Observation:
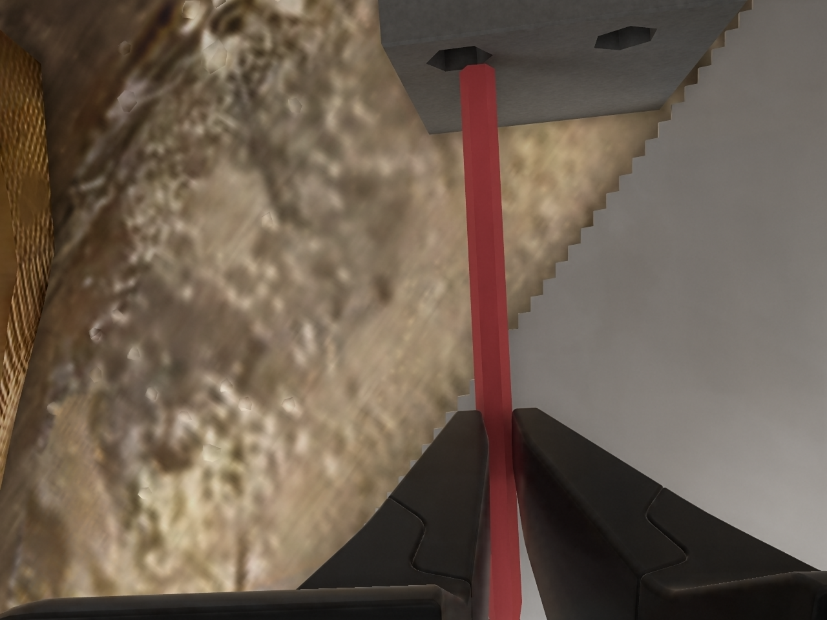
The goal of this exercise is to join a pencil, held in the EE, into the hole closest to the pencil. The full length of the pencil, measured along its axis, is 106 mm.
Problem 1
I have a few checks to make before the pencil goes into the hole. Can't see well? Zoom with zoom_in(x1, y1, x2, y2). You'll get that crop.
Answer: zoom_in(350, 0, 580, 230)
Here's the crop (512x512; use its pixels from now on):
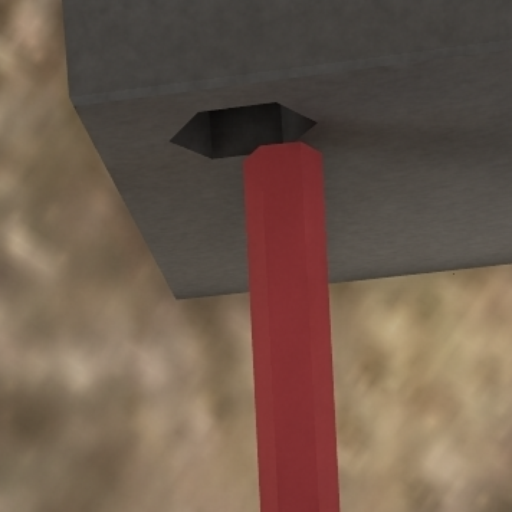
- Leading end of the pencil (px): (282, 157)
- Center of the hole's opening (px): (242, 132)
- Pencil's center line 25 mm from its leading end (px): (298, 481)
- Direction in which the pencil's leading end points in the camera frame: [-0.05, -1.00, 0.04]
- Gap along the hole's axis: 2.2 mm
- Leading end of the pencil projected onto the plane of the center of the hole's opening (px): (280, 128)
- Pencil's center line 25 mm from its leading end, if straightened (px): (305, 484)

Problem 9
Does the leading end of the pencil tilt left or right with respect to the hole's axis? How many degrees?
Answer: Right, 1°

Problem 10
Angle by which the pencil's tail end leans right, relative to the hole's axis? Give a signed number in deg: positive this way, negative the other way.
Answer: -1

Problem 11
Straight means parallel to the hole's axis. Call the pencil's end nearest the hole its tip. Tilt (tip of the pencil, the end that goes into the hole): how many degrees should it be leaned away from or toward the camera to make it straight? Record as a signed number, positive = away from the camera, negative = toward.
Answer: -3°

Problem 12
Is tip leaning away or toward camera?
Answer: away

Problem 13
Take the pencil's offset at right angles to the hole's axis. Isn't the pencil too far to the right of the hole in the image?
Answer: Yes

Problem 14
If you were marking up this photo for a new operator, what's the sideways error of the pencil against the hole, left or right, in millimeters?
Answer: Right, 2.9 mm
